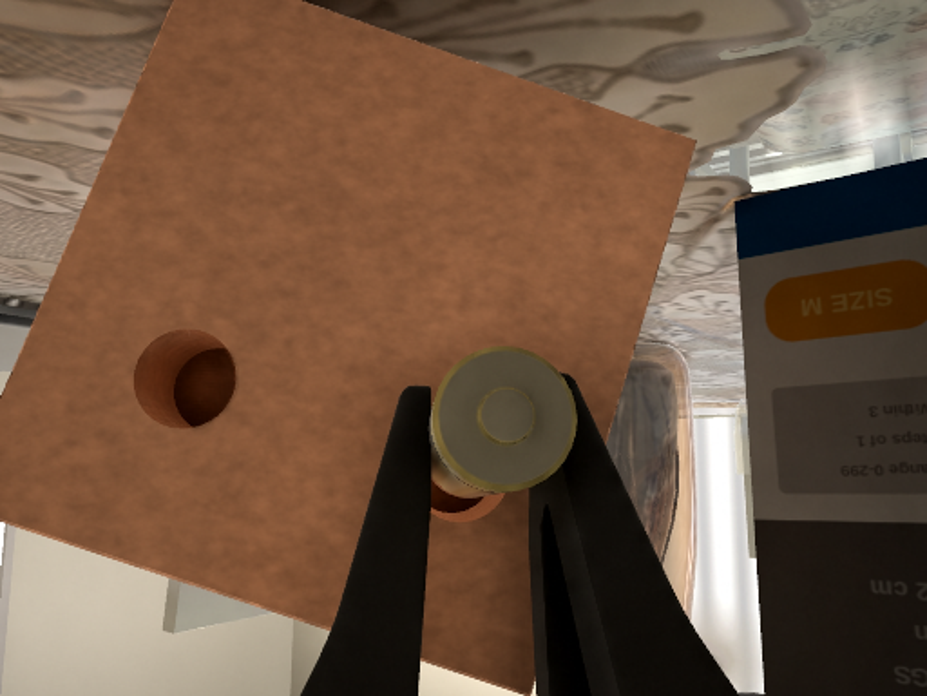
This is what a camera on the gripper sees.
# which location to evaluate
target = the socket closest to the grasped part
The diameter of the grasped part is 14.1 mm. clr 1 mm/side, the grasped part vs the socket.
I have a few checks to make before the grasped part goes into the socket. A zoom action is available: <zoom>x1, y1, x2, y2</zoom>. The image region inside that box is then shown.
<zoom>350, 290, 620, 560</zoom>
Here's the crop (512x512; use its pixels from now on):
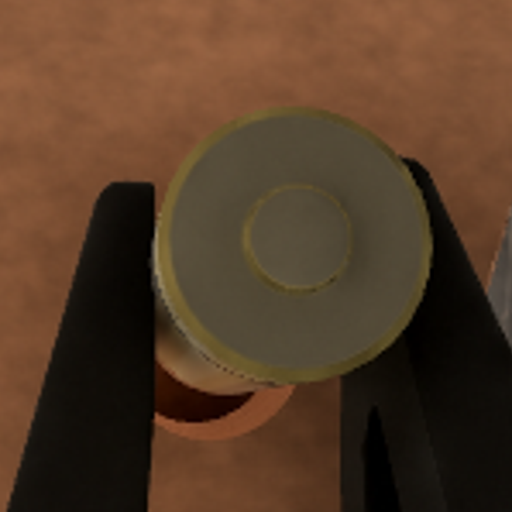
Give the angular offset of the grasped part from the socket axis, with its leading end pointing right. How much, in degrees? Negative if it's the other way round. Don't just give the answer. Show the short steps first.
Leading end at (224, 308)
50 mm back along its center line: (300, 236)
If it were straight, that would be at (308, 298)
The difference has a component of 7.1 px left
At about 19.89 px/mm, that's 7.1 / 19.89 = 0.4 mm
Its tail end leans asin(0.4 / 50) = 0° that way
=> 0
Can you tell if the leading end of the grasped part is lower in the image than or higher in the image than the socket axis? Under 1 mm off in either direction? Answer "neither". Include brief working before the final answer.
Leading end at (224, 308), socket at (210, 344)
Gap along the axis ≈ 3.8 mm
Pushed straight in, it lands at (220, 308)
Its miss has a component of 35.7 px up in the image
Scale that way ≈ 11.79 px/mm
Offset = 35.7 / 11.79 = 3.0 mm
=> Higher
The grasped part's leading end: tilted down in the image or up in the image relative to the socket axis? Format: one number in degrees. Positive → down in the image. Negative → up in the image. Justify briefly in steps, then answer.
Leading end at (224, 308)
50 mm back along its center line: (300, 236)
If it were straight, that would be at (308, 298)
The difference has a component of 61.7 px up in the image
At about 20.15 px/mm, that's 61.7 / 20.15 = 3.1 mm
Its tail end leans asin(3.1 / 50) = 4° that way, so its leading end points down in the image
=> 4
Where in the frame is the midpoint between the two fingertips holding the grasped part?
(253, 210)
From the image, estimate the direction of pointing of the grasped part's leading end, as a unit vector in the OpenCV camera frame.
[-0.07, 0.20, 0.98]
